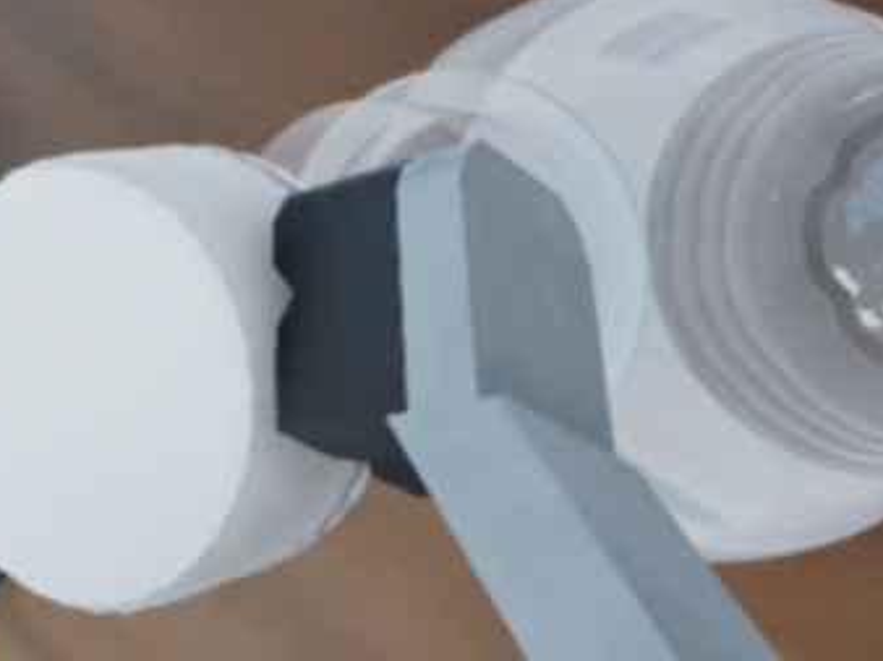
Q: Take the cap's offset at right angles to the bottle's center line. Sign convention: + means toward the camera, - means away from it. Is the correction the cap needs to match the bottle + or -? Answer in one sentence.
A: The correction is +.
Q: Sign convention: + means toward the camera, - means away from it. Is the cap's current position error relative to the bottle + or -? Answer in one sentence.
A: The error is -.
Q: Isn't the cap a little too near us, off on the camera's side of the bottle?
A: No
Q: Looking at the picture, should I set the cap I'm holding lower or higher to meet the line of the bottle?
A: higher
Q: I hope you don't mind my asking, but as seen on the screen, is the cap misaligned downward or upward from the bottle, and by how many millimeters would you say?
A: Downward, 5 mm
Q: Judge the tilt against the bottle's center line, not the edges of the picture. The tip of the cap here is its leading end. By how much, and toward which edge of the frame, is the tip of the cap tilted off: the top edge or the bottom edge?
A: 3° toward the top edge
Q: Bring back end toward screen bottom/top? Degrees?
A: Toward screen top, 3°
